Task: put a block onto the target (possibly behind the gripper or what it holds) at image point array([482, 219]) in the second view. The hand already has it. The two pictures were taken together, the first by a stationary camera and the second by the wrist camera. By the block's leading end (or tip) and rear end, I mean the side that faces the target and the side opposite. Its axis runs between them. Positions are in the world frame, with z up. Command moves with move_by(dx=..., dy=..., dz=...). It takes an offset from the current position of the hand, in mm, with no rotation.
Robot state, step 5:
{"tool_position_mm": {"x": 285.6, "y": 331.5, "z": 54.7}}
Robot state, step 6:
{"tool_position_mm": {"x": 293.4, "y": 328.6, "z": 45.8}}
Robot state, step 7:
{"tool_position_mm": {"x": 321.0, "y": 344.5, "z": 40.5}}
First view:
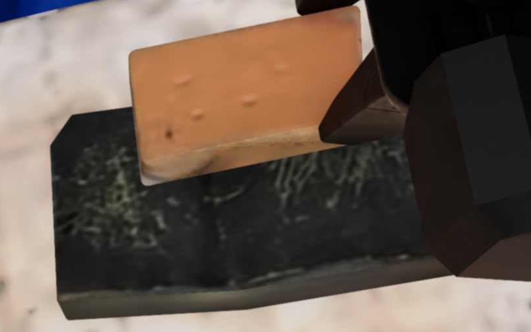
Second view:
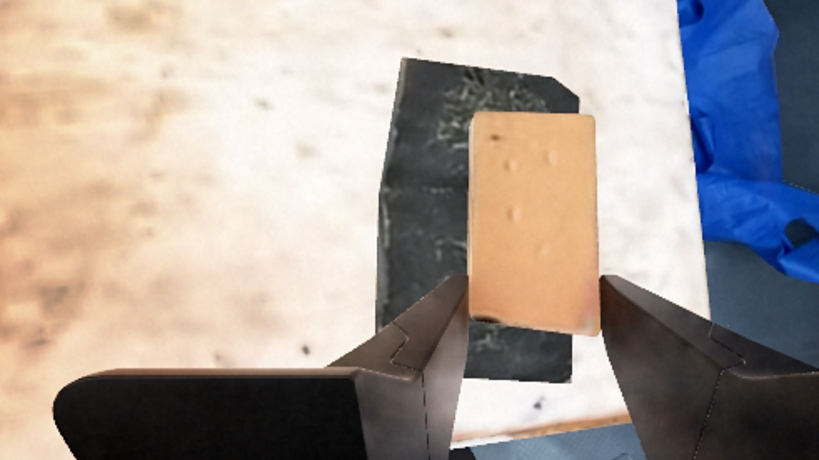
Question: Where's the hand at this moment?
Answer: {"x": 321.0, "y": 344.5, "z": 40.5}
